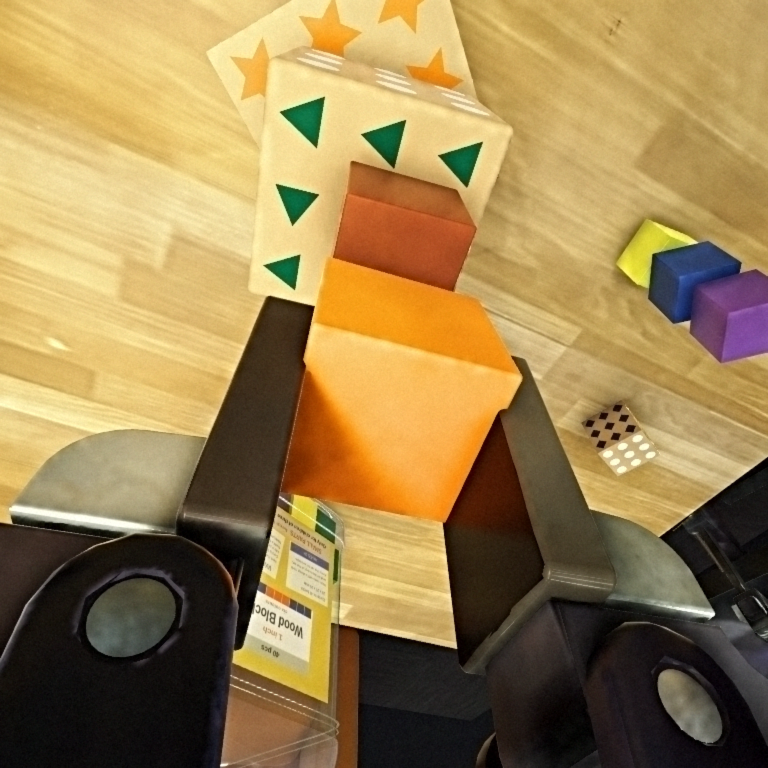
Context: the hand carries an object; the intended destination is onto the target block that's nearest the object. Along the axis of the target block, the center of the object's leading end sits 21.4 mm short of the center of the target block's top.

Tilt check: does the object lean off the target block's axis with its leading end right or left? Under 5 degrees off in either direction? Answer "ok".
ok

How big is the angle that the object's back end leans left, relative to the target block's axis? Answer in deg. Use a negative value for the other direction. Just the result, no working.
-1

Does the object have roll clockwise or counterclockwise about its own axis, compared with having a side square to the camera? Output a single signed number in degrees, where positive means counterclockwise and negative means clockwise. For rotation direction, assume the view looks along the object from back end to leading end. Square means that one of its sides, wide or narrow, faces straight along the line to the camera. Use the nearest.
-21

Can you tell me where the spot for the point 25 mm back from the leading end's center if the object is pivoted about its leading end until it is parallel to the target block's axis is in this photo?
[387, 452]

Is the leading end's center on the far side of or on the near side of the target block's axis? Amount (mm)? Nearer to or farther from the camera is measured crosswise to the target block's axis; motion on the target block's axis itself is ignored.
Far side, 4.0 mm

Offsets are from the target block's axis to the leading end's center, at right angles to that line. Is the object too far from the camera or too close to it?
Too far from the camera, by 4.0 mm.

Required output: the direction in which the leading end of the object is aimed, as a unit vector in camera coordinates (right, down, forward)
[-0.04, -0.52, 0.85]

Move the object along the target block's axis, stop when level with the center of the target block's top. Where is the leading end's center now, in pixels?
[379, 290]

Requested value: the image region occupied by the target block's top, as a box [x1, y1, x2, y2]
[321, 191, 479, 335]

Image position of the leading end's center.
[382, 346]

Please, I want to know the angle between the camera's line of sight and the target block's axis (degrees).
24 degrees

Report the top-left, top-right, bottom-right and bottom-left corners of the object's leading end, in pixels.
[326, 255], [479, 298], [427, 421], [293, 390]

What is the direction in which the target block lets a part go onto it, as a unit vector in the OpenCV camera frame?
[-0.03, -0.60, 0.80]

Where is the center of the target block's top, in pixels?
[396, 270]

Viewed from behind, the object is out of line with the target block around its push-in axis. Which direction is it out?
Clockwise

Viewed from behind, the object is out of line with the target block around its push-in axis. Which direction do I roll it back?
Counterclockwise

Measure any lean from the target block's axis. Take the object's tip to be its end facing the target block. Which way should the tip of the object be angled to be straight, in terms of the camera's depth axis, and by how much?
Toward the camera, 6°

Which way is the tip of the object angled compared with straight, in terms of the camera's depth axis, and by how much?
Away from the camera, 6°

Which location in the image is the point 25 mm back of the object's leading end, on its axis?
[389, 436]

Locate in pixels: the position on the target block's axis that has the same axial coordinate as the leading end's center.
[402, 324]
